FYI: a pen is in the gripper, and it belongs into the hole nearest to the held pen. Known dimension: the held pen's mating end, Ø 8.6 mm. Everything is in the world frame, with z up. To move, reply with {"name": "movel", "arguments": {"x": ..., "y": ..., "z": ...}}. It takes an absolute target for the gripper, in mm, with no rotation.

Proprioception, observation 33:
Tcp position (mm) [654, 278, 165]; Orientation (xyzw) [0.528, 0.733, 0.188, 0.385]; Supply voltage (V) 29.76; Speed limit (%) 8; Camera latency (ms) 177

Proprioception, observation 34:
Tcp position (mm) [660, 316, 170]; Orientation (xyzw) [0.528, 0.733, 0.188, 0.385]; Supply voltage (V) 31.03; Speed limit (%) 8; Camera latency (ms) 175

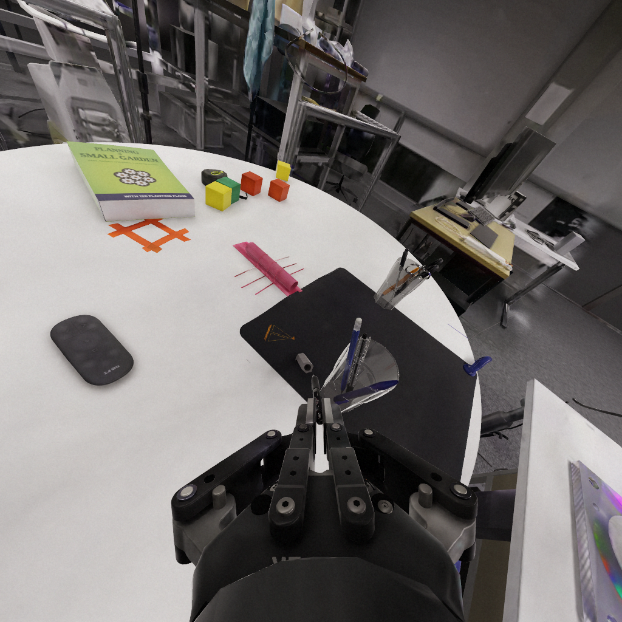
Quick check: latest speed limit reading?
8%
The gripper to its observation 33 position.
{"name": "movel", "arguments": {"x": 654, "y": 278, "z": 165}}
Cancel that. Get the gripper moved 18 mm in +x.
{"name": "movel", "arguments": {"x": 678, "y": 316, "z": 170}}
